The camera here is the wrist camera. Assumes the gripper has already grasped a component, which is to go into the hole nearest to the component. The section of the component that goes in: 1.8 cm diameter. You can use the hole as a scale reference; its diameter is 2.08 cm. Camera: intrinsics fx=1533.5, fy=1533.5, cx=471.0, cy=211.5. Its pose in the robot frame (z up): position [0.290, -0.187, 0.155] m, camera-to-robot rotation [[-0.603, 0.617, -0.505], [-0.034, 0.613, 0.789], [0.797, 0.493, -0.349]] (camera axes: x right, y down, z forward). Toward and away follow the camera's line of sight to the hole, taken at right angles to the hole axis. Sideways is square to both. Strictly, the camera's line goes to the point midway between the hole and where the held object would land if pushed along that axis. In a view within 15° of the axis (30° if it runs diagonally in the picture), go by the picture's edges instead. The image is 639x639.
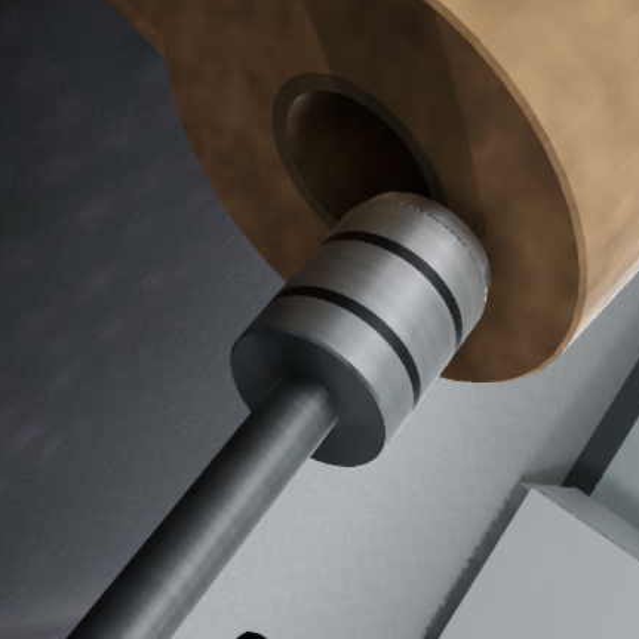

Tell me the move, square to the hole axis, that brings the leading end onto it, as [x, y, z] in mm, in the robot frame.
[-0.2, -2.3, -11.5]

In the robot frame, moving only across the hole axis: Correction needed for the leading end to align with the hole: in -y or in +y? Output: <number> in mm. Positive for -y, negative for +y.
+2.3

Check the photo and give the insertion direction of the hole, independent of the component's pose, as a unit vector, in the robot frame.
[-1.00, 0.10, 0.00]

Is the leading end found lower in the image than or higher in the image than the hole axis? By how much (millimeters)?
11.3 mm lower

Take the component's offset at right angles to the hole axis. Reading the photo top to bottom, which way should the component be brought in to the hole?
Toward the top

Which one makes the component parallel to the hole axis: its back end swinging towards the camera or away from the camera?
Away

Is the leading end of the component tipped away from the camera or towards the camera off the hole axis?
Away

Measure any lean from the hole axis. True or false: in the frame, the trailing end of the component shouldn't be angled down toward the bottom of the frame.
True

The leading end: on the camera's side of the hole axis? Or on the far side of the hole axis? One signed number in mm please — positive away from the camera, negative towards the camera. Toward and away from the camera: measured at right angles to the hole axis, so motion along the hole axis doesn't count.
-3.4

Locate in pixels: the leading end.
(424, 251)

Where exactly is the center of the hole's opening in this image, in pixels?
(357, 172)

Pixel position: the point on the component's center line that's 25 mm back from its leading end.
(301, 407)

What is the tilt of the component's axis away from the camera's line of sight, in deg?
50

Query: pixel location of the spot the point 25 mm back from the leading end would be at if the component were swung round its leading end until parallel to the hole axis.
(267, 397)

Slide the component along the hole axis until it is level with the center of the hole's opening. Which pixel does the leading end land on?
(439, 238)
